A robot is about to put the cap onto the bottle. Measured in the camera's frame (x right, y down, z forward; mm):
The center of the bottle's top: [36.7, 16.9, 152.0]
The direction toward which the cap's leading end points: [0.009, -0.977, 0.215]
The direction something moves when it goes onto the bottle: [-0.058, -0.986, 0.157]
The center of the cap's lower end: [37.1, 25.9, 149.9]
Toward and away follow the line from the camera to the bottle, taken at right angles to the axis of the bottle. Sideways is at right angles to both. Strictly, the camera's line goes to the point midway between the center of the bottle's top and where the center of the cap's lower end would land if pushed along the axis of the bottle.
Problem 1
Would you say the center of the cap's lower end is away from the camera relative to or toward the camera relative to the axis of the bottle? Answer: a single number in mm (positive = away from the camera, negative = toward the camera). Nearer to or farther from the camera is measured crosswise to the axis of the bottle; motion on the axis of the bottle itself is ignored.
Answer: -0.7
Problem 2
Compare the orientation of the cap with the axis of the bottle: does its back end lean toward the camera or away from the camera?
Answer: Toward
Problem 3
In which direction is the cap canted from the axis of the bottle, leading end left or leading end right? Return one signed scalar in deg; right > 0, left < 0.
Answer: 3
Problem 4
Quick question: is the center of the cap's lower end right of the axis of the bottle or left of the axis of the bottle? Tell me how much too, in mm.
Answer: 0.0 mm
